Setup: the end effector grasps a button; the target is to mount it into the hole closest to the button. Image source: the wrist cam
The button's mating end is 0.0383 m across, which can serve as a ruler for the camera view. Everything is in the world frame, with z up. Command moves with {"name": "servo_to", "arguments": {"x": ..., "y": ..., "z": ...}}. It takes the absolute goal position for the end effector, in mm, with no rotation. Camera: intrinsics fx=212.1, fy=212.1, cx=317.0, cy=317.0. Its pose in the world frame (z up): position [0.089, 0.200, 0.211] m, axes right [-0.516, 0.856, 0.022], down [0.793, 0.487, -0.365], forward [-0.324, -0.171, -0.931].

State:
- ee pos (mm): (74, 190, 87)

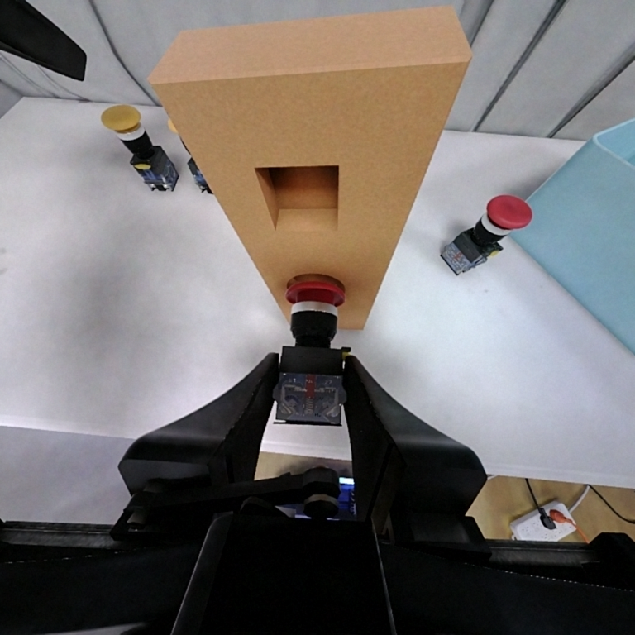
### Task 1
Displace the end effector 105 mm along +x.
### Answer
{"name": "servo_to", "arguments": {"x": 179, "y": 190, "z": 87}}
